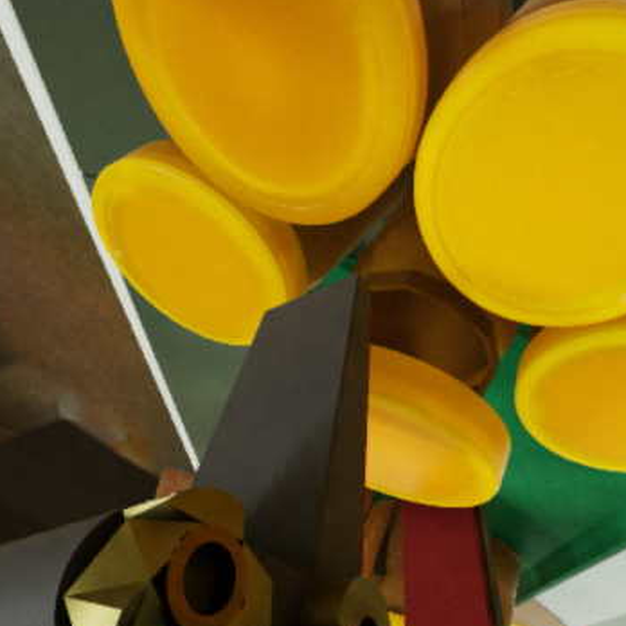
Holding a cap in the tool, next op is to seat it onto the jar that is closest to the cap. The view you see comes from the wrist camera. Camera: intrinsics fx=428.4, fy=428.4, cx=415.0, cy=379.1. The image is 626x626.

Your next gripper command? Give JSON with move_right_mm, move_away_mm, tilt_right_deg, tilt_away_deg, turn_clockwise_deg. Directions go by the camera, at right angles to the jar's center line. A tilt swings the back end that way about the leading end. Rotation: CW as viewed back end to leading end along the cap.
{"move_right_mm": -3.0, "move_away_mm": 6.1, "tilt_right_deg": -1, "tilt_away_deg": -9, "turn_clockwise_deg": 0}
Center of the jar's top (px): (408, 357)
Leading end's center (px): (392, 419)
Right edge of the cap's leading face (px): (500, 465)
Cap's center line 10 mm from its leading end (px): (378, 454)
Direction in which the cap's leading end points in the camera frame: [0.32, -0.79, 0.51]
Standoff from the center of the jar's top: 26.6 mm
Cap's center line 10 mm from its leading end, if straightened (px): (378, 452)
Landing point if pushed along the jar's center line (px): (423, 348)
